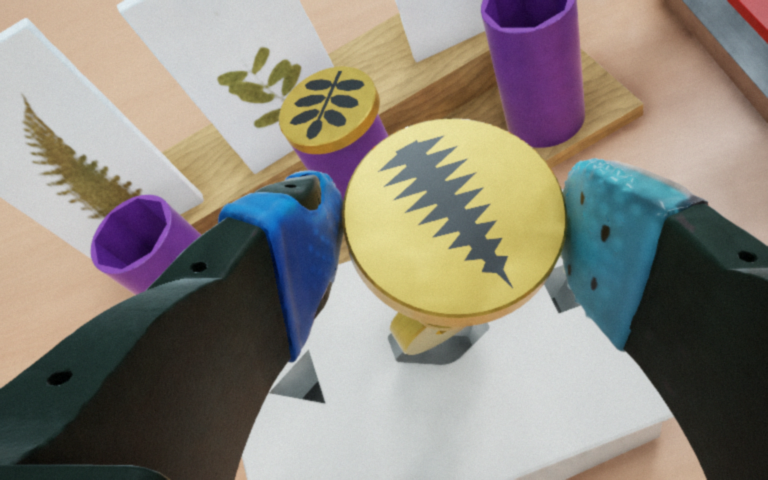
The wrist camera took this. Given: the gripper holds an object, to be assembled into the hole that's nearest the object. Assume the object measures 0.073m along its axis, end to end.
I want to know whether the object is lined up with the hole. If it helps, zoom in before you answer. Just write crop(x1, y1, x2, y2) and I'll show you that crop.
crop(320, 190, 560, 430)
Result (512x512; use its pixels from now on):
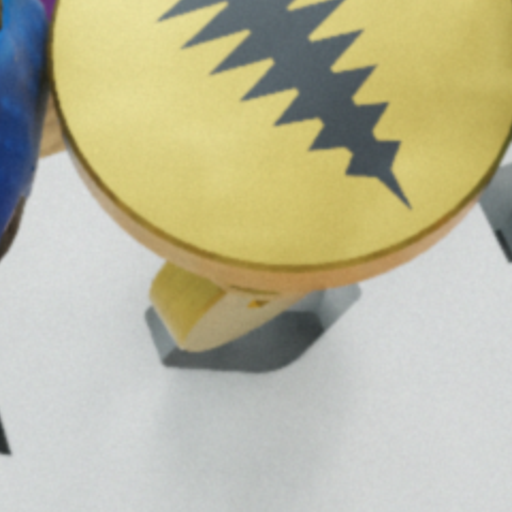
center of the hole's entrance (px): [253, 304]
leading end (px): [254, 295]
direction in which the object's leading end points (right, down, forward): [0.05, 0.42, 0.91]
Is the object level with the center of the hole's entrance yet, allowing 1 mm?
no
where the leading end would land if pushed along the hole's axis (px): [253, 304]
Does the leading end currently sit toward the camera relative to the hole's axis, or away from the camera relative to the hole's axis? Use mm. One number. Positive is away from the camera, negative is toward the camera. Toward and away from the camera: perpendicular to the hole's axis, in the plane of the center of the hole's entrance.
0.0
